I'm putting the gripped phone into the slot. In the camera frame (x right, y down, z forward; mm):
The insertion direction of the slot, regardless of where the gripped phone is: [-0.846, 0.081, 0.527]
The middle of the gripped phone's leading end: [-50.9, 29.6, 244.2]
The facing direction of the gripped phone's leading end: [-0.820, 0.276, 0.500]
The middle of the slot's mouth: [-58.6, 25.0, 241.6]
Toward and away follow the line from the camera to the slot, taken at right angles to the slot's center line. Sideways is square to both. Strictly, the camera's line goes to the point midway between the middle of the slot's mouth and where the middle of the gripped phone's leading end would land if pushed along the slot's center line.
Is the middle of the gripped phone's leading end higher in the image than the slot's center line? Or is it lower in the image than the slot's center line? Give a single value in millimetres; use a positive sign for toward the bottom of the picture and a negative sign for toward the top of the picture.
5

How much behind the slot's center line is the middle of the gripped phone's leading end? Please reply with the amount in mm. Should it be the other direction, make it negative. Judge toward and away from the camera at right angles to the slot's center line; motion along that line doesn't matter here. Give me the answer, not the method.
7

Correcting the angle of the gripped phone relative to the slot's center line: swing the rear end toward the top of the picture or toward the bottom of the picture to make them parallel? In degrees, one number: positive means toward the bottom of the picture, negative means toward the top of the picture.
11
